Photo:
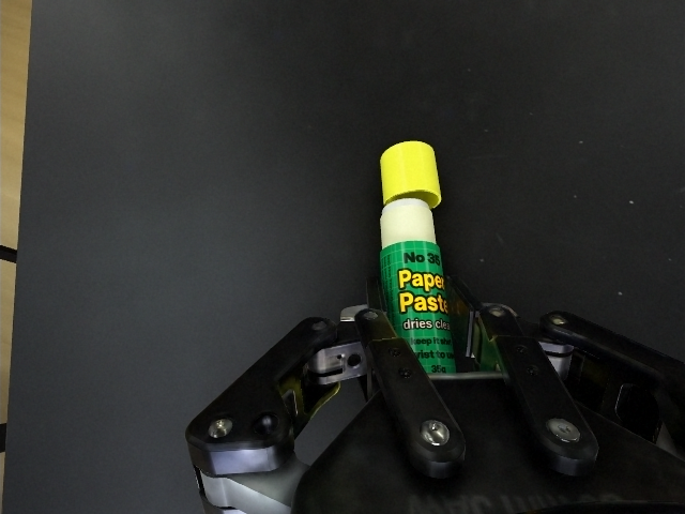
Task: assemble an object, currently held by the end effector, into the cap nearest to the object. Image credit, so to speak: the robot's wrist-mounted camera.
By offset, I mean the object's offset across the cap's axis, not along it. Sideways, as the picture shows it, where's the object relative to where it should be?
Too far left

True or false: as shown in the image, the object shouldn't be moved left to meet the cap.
True

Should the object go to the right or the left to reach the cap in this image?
The right

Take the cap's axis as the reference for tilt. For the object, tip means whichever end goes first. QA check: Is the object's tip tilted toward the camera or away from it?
The tip is tilted 4.2° away from the camera.
